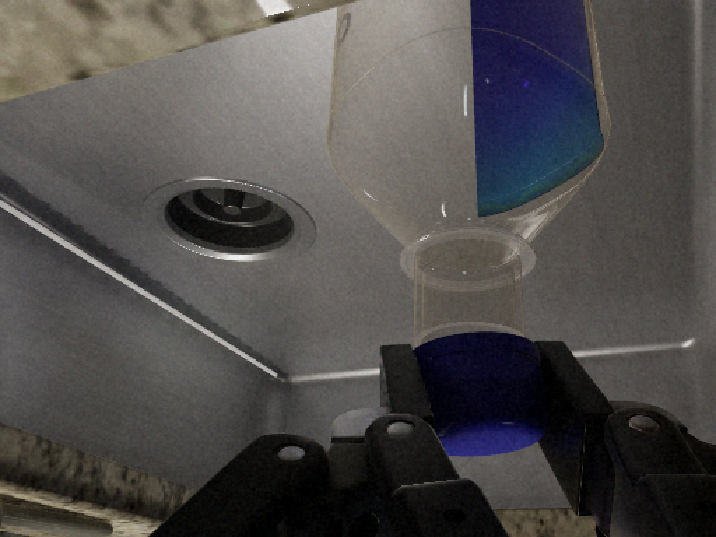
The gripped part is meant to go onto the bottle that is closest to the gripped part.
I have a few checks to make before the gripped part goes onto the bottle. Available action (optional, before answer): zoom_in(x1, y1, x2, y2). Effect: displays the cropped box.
zoom_in(350, 240, 550, 440)
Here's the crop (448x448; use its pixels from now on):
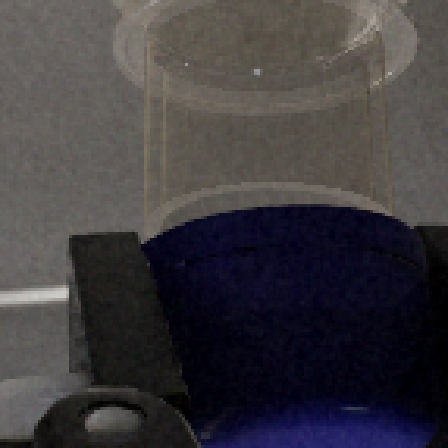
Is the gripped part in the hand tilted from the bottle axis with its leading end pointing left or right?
left
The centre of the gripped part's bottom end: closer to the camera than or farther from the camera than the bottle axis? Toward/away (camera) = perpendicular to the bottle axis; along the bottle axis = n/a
farther
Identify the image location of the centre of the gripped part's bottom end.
[272, 260]
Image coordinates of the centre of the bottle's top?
[267, 230]
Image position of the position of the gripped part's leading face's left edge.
[125, 271]
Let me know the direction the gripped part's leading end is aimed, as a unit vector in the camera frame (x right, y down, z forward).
[-0.03, -0.89, 0.46]
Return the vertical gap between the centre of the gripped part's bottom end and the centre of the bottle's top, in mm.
2
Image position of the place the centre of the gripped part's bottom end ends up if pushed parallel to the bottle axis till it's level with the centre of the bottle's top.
[272, 237]
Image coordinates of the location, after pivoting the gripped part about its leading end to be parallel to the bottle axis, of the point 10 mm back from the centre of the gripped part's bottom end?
[275, 355]
